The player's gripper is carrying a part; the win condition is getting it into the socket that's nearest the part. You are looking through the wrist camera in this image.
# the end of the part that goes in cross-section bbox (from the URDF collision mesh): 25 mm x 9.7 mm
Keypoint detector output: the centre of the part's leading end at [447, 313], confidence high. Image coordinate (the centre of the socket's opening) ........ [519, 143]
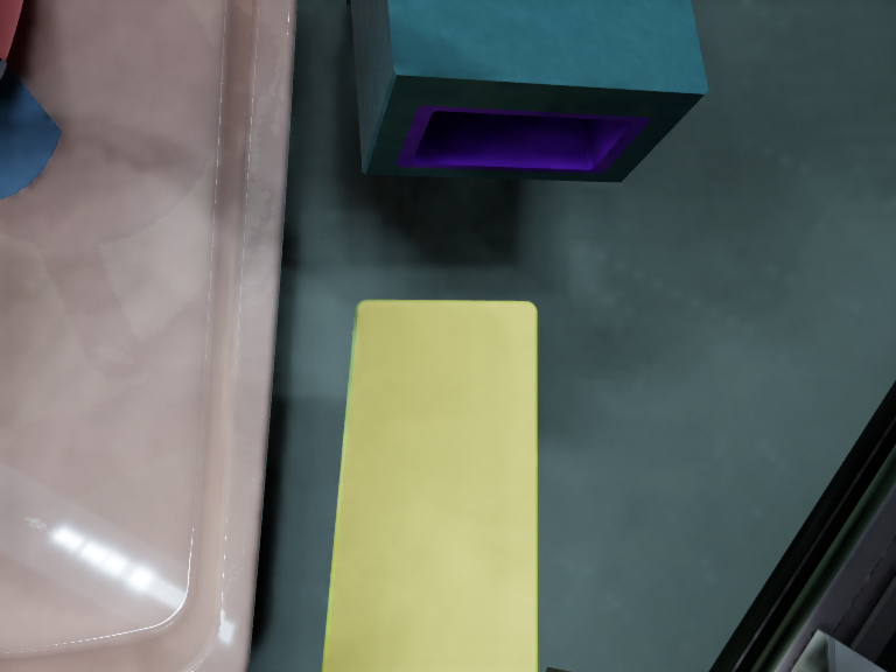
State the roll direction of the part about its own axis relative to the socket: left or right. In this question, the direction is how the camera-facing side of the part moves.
left
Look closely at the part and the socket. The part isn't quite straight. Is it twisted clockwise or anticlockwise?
anticlockwise
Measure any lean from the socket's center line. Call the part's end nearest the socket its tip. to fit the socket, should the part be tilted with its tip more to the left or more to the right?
left
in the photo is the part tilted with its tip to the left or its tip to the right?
right
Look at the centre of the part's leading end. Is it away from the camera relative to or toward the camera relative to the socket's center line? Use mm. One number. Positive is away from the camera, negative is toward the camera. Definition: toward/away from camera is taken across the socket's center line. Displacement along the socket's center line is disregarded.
-1.7
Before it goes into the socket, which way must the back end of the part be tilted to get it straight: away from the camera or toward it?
The back end must be tilted 7° away from the camera.
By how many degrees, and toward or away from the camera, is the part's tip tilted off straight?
7 degrees, away from the camera.
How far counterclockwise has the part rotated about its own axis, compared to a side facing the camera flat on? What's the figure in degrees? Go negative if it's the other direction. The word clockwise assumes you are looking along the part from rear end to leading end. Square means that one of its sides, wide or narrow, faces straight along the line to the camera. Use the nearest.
+5
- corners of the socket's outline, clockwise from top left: [433, 110], [634, 121], [592, 170], [411, 163]
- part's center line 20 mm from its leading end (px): [441, 451]
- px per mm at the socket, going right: 6.6
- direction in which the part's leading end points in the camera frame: [0.04, -0.92, 0.38]
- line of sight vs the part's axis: 66°
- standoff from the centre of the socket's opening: 26.1 mm
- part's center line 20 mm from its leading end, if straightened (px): [461, 453]
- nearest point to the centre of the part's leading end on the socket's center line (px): [540, 306]
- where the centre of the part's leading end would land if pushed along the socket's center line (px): [432, 148]
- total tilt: 10°
